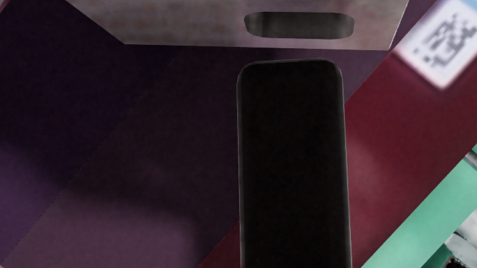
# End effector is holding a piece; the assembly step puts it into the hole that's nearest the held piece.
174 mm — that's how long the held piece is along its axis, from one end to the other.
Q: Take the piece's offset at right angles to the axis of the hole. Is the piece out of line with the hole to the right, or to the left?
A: left

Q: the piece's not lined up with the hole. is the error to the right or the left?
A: to the left

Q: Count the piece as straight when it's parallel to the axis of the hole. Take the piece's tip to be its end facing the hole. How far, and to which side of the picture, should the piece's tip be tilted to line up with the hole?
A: 5° to the right

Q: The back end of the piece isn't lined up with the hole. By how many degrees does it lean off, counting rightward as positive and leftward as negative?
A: +5°

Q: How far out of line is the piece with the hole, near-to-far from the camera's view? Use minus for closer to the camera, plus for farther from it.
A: +4 mm
